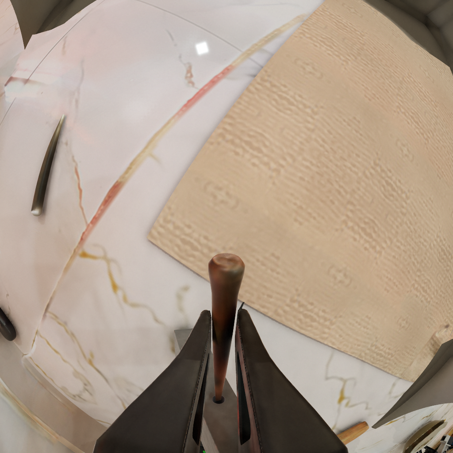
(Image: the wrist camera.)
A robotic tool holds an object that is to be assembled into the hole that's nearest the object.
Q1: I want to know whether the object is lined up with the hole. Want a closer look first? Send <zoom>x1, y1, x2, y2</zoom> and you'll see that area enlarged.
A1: <zoom>180, 340, 280, 440</zoom>
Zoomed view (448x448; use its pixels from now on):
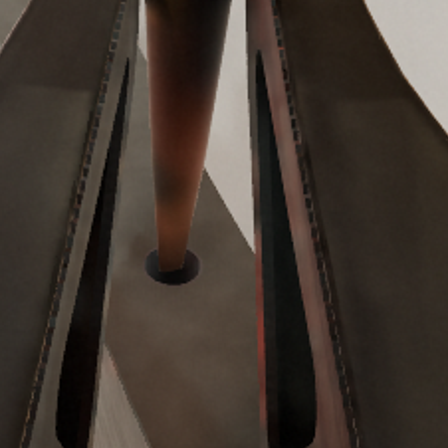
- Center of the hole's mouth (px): (172,265)
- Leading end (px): (170,269)
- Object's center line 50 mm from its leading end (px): (184,85)
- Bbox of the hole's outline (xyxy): [144, 246, 200, 285]
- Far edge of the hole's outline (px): (173,246)
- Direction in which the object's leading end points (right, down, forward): [-0.06, 0.95, 0.30]
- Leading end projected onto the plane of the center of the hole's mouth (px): (170,275)
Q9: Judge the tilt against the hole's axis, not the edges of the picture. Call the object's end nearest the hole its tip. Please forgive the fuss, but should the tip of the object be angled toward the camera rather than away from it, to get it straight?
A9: Yes
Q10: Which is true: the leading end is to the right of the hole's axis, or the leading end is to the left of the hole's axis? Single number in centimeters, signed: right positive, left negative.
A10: 0.0
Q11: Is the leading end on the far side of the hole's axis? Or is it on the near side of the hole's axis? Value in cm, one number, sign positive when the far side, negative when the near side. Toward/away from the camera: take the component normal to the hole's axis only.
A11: -0.2
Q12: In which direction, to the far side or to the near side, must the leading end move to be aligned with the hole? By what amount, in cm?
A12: Far side, 0.2 cm
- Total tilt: 12°
